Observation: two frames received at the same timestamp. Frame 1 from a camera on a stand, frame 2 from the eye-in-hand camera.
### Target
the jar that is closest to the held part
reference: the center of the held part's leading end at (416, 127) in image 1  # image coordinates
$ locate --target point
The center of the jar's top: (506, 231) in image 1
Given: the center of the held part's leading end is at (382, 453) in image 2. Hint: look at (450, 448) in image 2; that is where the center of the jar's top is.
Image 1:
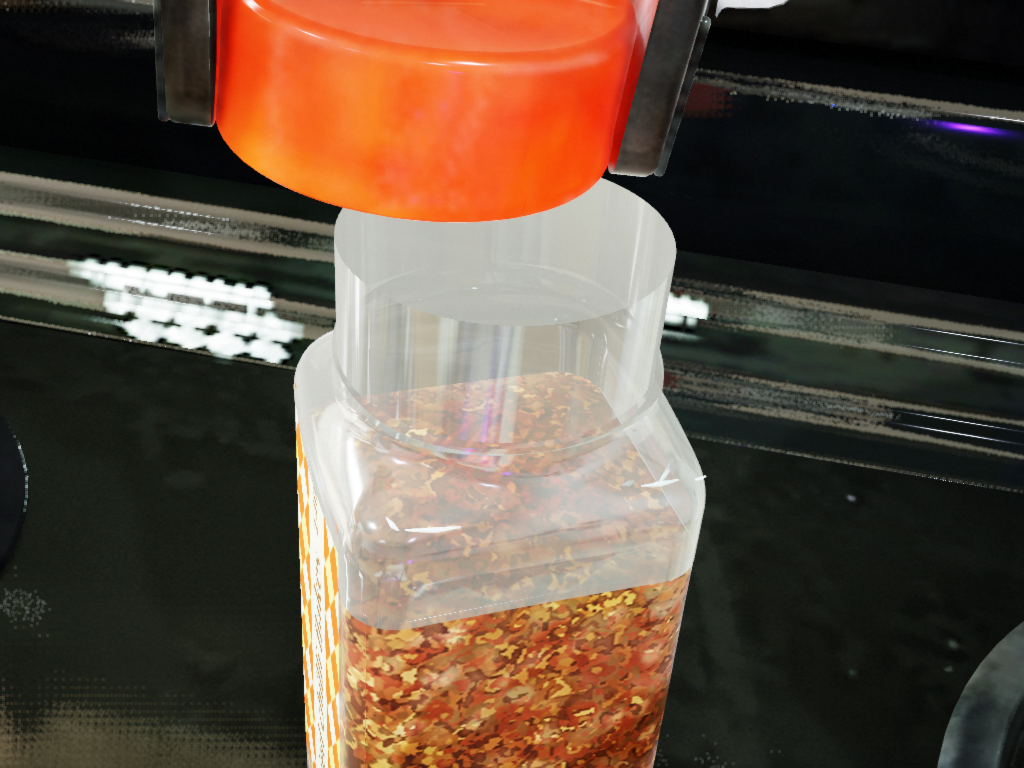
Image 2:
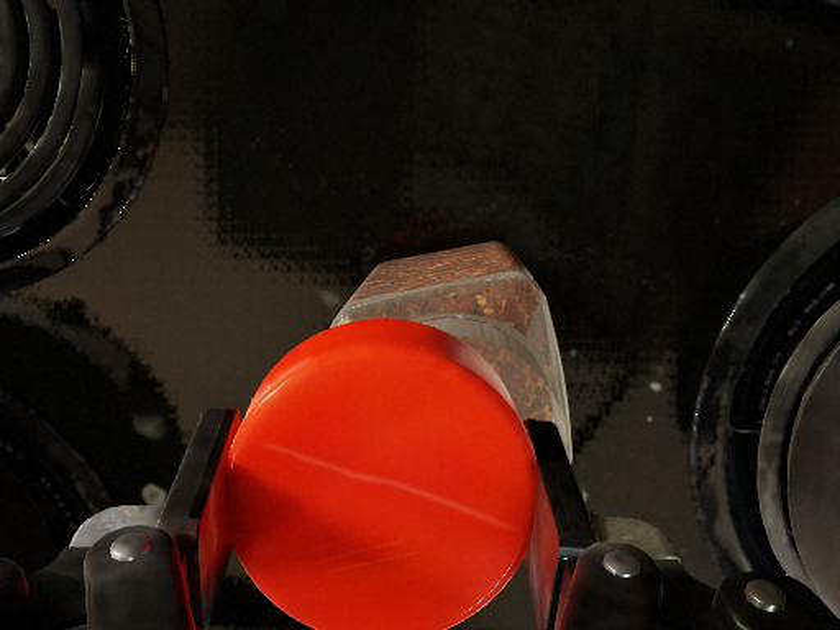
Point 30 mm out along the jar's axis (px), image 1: (521, 33)
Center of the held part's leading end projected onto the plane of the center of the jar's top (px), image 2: (388, 429)
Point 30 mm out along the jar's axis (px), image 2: (449, 506)
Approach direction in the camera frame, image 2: [0.04, -0.18, 0.98]
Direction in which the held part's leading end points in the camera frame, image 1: [-0.15, 0.80, 0.58]
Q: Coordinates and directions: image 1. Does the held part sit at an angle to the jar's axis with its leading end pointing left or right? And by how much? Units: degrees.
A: Left, 4.6°
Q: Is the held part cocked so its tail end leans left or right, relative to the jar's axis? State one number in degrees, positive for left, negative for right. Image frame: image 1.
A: -4.6
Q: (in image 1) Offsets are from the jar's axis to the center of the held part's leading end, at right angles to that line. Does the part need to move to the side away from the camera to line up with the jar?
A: No
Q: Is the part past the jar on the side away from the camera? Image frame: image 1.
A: Yes
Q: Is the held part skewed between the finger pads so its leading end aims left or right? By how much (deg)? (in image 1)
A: Right, 0.2°
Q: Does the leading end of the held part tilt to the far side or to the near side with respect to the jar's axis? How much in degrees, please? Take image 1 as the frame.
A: Far side, 0.7°
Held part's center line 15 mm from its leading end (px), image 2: (381, 484)
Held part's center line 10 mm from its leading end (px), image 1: (423, 60)
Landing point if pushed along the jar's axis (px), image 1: (413, 218)
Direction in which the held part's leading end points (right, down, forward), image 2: [-0.03, -0.20, 0.98]
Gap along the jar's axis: 14.5 mm
